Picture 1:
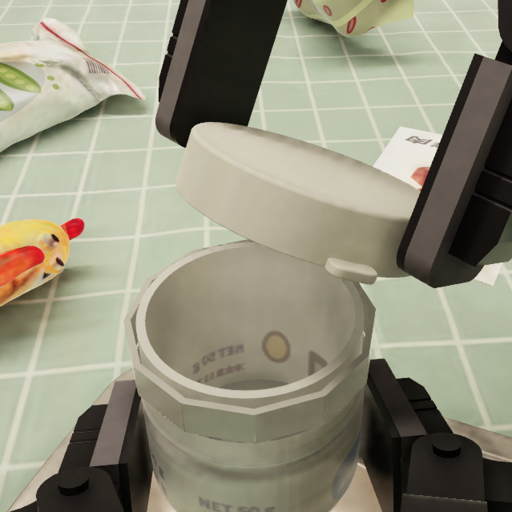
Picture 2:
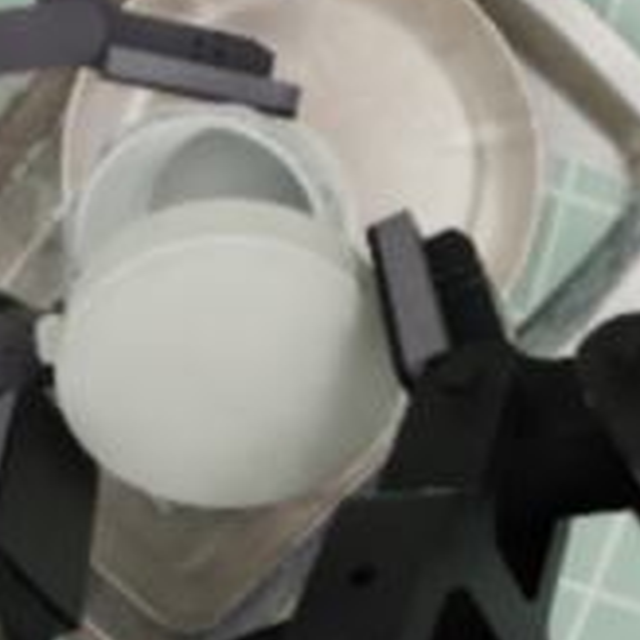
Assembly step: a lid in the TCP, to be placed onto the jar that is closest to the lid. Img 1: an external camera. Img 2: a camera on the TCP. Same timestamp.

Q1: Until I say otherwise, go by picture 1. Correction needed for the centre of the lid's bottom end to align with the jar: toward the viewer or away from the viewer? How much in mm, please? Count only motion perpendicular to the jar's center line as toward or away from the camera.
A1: 10.2 mm toward
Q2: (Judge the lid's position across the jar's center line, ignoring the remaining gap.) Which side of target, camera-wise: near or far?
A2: Far.
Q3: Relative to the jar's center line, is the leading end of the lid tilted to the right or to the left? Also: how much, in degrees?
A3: 18 degrees left
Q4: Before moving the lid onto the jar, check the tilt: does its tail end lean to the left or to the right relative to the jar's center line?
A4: right
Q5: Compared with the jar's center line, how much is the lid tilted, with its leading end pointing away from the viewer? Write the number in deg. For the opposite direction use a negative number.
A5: -20
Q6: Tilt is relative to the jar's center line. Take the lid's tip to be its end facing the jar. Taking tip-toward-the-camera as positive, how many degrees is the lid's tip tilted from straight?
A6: 20 degrees
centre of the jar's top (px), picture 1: [251, 308]
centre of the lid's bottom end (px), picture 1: [304, 222]
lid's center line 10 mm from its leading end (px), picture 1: [320, 176]
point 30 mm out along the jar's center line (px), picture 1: [246, 183]
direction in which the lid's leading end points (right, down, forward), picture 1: [-0.32, 0.92, 0.24]
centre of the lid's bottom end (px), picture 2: [215, 342]
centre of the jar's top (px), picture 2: [197, 247]
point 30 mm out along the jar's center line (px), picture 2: [147, 273]
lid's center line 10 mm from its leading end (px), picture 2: [215, 380]
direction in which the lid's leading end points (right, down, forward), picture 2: [0.00, -0.61, 0.79]
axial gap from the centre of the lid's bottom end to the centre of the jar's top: 13.9 mm
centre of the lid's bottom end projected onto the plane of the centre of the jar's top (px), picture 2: [233, 325]
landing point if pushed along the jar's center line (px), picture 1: [303, 275]
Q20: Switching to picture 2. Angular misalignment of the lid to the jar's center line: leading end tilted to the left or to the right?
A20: left
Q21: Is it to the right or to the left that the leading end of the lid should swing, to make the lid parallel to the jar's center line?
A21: right
